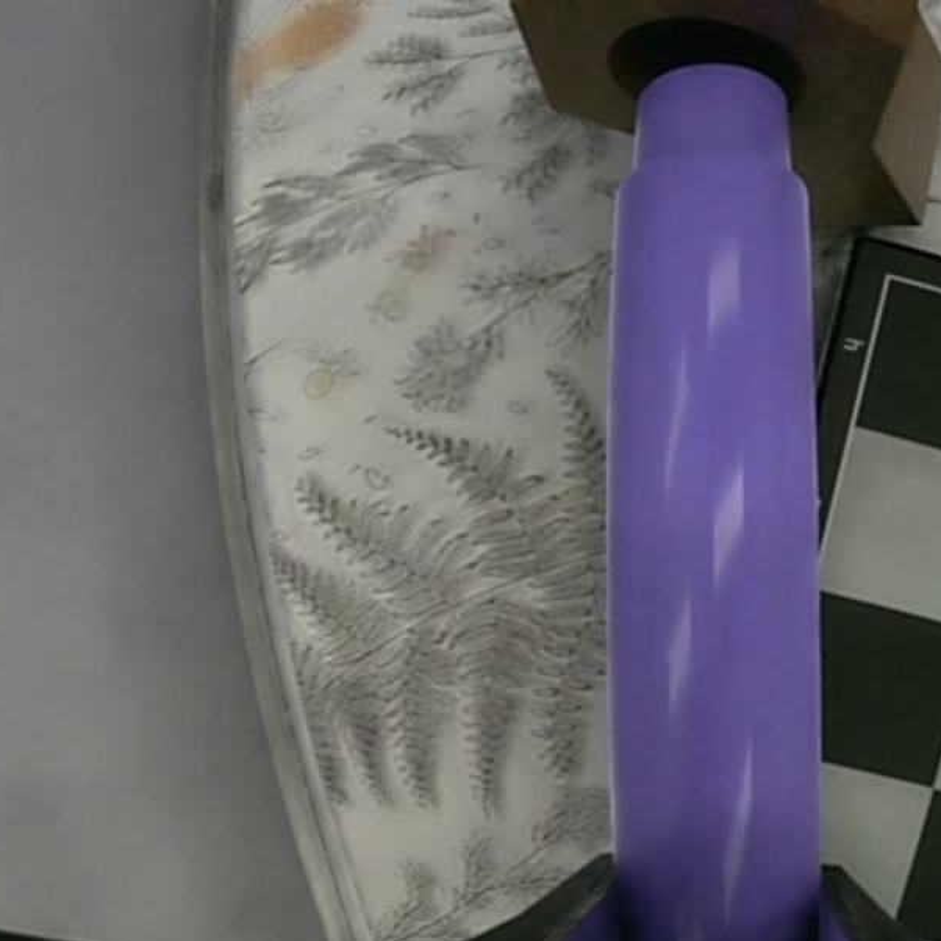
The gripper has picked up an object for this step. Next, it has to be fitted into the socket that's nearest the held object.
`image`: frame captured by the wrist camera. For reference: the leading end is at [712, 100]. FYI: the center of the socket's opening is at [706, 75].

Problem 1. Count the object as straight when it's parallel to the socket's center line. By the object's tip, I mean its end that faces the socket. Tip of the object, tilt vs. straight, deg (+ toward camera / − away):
-3°
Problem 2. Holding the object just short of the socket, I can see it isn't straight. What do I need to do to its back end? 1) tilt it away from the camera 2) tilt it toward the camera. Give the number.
1
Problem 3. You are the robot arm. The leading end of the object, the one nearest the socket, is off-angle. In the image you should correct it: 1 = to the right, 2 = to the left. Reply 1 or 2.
1
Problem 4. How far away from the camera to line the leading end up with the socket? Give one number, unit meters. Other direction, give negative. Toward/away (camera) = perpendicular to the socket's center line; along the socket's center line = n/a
+0.0015
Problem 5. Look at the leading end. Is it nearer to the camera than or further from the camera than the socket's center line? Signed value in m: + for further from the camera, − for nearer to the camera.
-0.0015
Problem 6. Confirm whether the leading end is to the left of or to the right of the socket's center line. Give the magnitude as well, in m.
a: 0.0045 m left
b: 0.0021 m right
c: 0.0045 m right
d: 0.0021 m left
b
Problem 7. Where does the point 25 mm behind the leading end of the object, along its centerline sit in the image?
[711, 219]
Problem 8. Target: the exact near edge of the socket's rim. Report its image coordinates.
[721, 21]
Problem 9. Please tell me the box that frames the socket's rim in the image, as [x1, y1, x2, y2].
[606, 17, 807, 124]
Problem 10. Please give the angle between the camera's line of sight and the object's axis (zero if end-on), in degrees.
55
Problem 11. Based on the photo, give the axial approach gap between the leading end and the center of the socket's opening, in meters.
0.0063
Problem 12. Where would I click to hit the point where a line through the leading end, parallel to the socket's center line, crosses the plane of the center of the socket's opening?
[719, 73]
